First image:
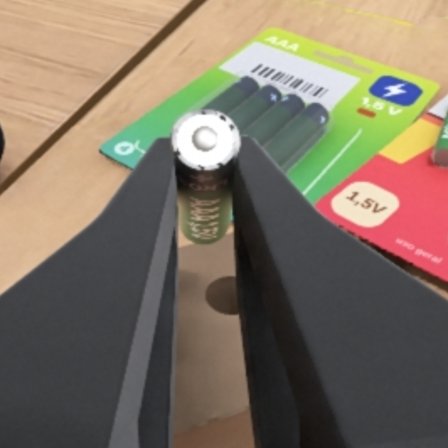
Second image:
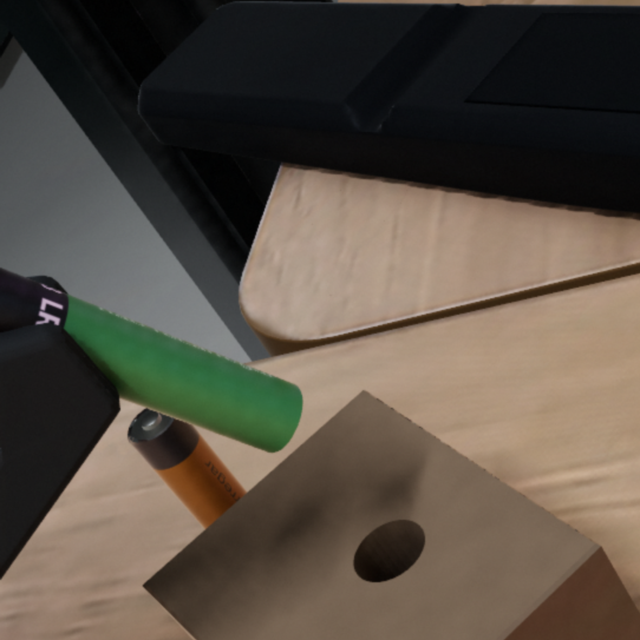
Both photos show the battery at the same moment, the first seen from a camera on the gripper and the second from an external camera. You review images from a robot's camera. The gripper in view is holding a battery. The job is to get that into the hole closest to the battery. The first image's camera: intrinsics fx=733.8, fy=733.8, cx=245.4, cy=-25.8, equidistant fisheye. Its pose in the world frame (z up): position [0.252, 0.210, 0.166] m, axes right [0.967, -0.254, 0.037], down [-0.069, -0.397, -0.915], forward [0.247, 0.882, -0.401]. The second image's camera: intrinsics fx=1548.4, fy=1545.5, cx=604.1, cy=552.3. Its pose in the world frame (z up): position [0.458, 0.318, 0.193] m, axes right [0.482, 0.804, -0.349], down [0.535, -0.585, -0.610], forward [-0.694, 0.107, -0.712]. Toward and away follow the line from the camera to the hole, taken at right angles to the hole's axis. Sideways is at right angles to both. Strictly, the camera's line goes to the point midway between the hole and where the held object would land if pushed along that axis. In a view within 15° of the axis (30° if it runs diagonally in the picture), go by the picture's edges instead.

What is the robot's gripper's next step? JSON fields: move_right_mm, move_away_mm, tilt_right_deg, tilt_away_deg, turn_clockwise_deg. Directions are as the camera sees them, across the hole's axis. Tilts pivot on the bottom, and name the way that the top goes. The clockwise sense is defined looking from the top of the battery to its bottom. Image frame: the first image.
{"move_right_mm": 6.1, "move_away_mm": 2.4, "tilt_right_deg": -1, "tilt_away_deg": 31, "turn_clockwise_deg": 0}
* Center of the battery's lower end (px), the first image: (204, 220)
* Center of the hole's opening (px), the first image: (231, 295)
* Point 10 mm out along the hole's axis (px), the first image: (232, 265)
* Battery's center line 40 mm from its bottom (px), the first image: (204, 148)
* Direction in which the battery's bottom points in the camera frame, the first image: [-0.05, 0.57, 0.82]
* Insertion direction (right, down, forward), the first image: [-0.04, 0.92, 0.40]
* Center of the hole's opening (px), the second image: (389, 550)
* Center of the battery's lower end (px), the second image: (285, 419)
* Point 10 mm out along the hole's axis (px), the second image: (358, 508)
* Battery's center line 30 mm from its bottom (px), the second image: (82, 342)
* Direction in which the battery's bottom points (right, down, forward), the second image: [0.76, 0.28, 0.59]
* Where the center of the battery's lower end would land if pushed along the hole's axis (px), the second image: (368, 531)
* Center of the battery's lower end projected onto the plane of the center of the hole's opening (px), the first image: (203, 302)
